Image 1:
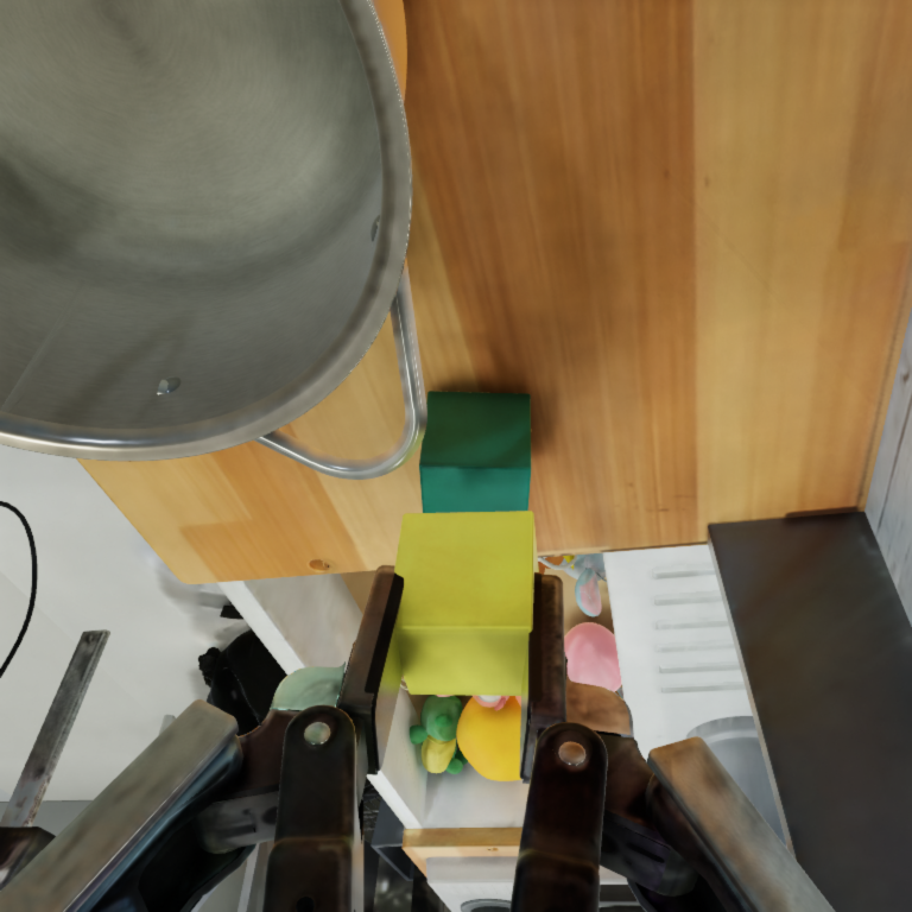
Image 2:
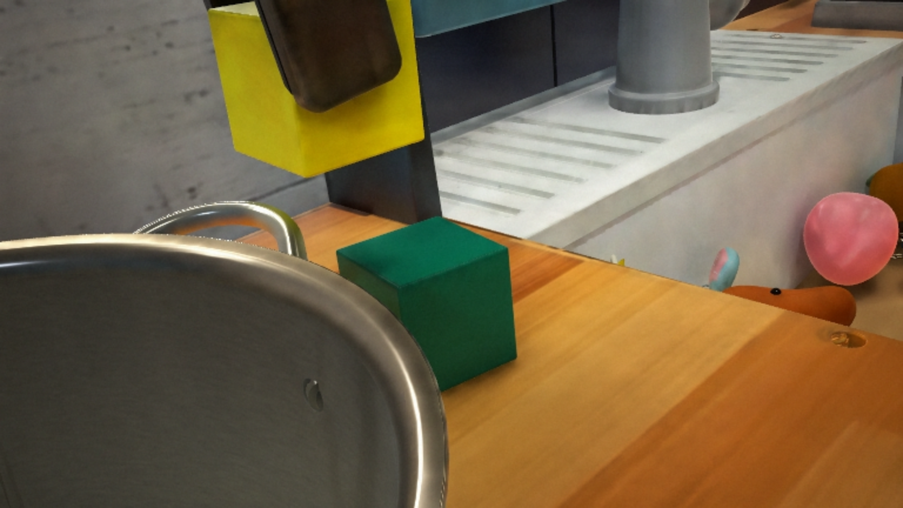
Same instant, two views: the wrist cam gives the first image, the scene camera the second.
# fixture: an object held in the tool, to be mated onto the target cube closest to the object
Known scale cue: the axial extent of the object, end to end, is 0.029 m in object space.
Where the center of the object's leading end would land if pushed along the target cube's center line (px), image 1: (479, 458)
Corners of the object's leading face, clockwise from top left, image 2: (233, 151), (347, 118), (426, 140), (306, 179)
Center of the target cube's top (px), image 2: (420, 248)
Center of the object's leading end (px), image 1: (474, 549)
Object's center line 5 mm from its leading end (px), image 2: (325, 122)
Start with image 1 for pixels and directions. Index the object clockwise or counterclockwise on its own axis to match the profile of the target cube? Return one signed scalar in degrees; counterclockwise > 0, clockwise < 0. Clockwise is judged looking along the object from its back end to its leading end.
-6
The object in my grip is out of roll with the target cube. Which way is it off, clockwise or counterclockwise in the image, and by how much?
Counterclockwise, by 6°.
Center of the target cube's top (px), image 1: (474, 502)
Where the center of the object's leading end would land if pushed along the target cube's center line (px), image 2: (349, 270)
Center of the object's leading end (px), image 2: (328, 145)
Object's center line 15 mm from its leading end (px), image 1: (470, 605)
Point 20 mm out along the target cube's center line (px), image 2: (409, 164)
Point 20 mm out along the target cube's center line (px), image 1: (471, 563)
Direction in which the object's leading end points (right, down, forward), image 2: [0.09, 0.91, 0.41]
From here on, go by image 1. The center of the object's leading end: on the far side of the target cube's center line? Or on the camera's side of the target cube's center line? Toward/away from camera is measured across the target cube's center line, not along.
Camera's side
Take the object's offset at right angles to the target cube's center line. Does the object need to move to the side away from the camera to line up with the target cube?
Yes
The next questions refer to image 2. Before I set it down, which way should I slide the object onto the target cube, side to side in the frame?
Right
